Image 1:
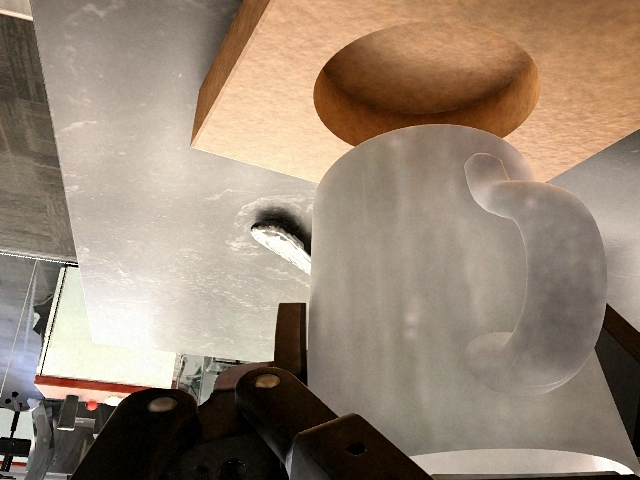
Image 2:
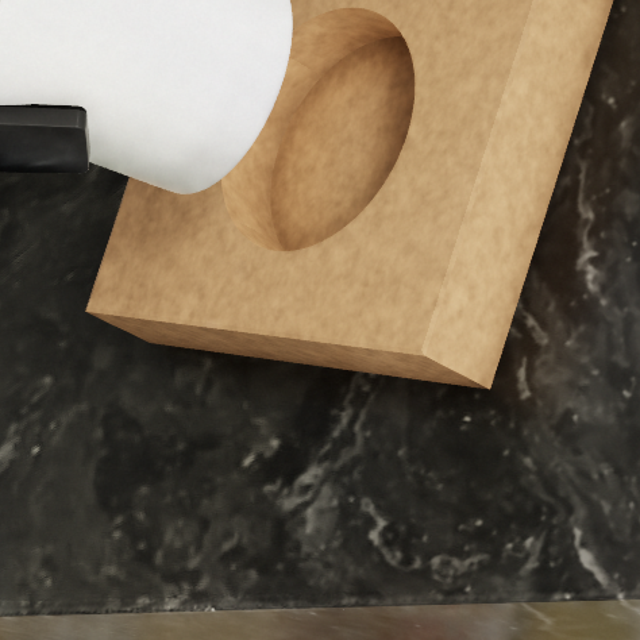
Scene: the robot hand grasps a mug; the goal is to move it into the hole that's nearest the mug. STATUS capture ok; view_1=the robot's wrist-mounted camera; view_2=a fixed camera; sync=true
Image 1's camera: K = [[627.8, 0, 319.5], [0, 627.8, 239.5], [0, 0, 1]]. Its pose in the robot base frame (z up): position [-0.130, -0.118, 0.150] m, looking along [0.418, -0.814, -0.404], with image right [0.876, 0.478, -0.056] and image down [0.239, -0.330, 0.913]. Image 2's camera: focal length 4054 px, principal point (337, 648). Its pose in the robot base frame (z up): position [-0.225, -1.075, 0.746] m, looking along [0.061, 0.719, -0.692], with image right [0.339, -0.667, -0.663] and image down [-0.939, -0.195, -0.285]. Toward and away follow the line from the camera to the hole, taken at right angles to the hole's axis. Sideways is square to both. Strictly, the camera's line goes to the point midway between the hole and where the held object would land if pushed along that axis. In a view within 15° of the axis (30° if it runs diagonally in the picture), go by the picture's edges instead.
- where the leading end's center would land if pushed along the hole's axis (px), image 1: (420, 100)
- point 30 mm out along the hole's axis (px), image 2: (241, 86)
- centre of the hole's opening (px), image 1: (423, 101)
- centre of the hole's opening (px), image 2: (316, 128)
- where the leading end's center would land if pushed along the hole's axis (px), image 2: (315, 133)
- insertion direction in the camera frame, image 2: [0.66, 0.28, 0.69]
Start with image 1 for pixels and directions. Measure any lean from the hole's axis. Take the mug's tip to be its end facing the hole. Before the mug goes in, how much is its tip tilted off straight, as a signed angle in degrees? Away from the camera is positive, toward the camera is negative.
+11°
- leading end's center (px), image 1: (421, 199)
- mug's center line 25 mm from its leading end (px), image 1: (431, 270)
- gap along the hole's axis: 36 mm
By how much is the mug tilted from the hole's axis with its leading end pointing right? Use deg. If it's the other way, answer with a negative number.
-6
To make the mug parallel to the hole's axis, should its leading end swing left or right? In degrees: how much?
6° right
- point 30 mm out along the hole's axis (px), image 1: (424, 183)
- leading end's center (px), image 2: (226, 83)
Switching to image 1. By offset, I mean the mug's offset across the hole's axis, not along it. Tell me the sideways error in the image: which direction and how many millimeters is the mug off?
Left, 1 mm
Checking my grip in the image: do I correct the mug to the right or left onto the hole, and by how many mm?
Right, 1 mm
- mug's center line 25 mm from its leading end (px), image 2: (148, 49)
